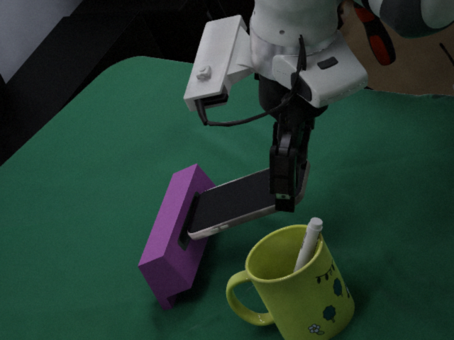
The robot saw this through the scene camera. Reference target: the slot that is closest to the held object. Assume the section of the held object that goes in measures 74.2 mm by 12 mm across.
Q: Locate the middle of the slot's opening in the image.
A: (190, 220)
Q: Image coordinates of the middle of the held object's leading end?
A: (193, 217)
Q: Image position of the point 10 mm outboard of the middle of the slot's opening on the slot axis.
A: (197, 218)
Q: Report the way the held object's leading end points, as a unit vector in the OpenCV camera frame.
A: [-0.83, 0.30, 0.47]
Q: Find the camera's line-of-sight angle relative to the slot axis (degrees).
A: 57 degrees
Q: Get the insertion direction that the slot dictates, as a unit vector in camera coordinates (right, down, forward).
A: [-0.78, 0.34, 0.52]
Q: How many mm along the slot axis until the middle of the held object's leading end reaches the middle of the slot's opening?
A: 3.0 mm
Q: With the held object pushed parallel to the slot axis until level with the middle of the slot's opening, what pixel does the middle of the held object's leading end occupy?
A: (191, 218)
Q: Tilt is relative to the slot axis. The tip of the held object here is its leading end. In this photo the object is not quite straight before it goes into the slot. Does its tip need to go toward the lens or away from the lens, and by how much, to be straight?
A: Away from the lens, 4°
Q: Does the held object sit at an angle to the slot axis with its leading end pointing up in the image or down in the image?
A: Up
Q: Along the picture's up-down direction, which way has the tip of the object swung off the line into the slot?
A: Upward
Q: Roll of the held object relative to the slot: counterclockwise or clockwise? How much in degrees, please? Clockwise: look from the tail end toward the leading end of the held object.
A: Counterclockwise, 2 degrees
